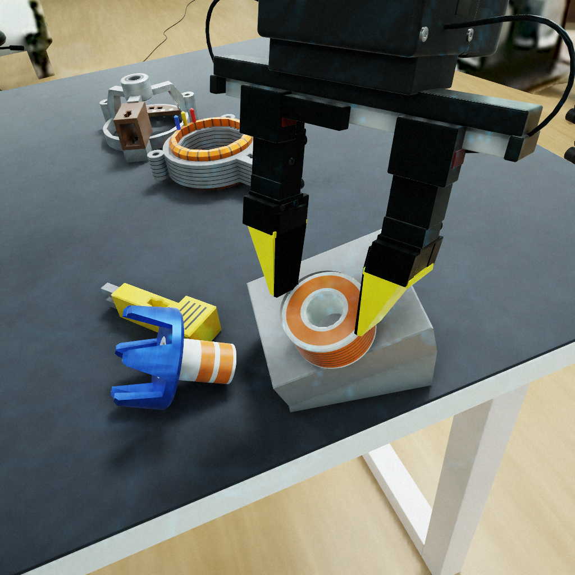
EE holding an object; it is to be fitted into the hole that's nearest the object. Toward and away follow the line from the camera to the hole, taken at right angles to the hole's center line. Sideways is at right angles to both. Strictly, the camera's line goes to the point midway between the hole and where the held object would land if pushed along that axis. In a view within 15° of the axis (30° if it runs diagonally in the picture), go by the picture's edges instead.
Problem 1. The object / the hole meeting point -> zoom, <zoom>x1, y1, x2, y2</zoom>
<zoom>200, 220, 440, 460</zoom>
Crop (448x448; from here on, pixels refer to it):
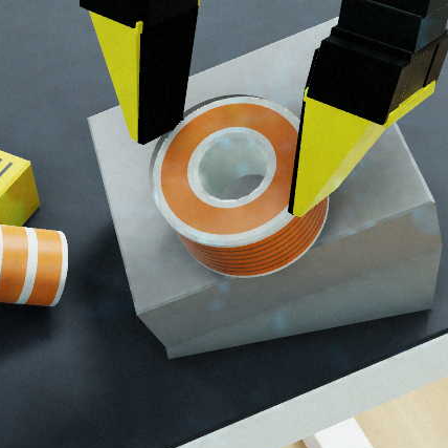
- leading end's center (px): [251, 205]
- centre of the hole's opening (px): [225, 163]
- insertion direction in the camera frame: [0.30, 0.51, 0.81]
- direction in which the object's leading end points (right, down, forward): [0.30, 0.50, 0.81]
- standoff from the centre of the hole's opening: 1.7 mm
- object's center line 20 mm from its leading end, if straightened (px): [234, 171]
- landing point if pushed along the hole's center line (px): [252, 208]
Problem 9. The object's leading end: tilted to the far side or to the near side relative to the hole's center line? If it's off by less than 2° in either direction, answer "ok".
ok
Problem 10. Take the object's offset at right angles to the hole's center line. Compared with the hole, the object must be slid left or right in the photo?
Left
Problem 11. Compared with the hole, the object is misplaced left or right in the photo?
Right
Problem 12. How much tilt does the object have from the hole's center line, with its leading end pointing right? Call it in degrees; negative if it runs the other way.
0
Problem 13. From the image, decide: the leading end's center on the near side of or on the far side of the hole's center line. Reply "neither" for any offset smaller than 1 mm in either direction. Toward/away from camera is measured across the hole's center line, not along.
near side
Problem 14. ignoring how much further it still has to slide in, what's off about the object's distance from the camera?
it's too close
